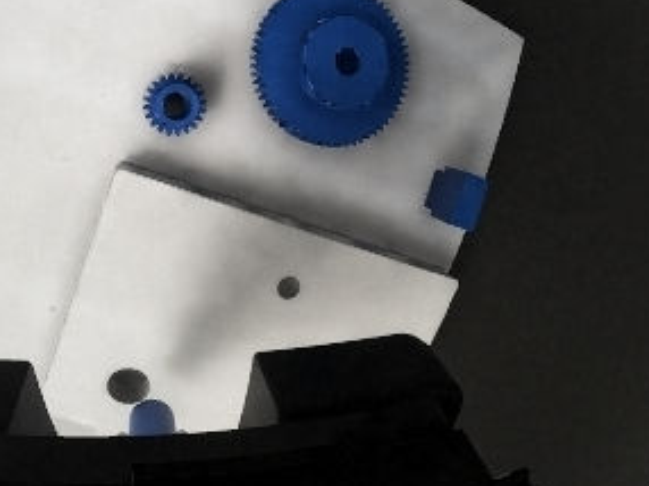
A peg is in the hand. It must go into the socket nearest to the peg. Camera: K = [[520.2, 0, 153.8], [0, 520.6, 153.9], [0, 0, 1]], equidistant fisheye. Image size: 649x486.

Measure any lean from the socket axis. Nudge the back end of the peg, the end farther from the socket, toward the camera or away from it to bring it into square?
Away from it
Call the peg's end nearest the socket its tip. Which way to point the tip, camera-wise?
Toward the camera.
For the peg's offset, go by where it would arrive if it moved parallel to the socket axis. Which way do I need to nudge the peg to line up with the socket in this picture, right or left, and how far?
Left, 8.6 mm
